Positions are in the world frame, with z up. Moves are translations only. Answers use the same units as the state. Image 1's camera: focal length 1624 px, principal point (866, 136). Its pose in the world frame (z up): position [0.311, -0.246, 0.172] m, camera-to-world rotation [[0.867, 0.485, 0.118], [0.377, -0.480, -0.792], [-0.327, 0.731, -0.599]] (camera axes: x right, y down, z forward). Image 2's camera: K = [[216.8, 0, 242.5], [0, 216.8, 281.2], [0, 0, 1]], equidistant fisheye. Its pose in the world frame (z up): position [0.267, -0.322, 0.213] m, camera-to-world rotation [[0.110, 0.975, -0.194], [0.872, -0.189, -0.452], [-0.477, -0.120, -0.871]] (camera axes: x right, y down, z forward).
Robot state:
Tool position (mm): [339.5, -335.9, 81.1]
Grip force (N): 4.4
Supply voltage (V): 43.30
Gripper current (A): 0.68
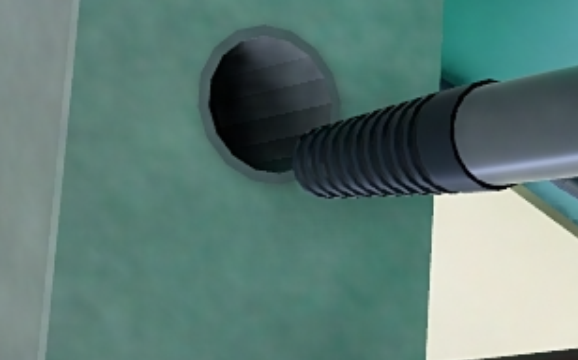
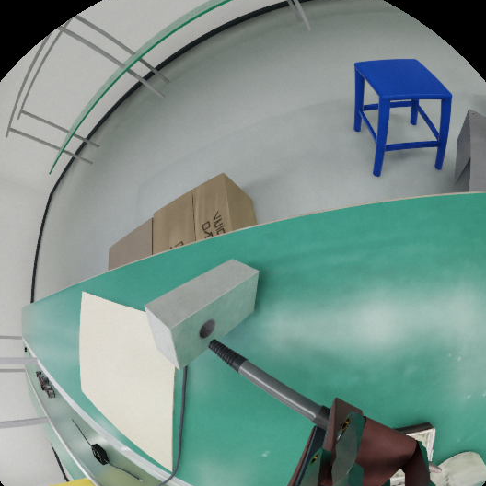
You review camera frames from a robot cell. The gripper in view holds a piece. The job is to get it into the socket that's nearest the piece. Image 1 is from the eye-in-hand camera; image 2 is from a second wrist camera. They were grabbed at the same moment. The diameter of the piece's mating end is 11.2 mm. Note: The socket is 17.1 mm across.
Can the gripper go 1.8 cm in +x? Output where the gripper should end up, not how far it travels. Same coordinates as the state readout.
[357.5, -335.9, 81.1]
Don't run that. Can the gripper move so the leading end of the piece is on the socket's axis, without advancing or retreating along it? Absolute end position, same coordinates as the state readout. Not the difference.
[336.8, -334.1, 71.9]
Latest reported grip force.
4.4 N
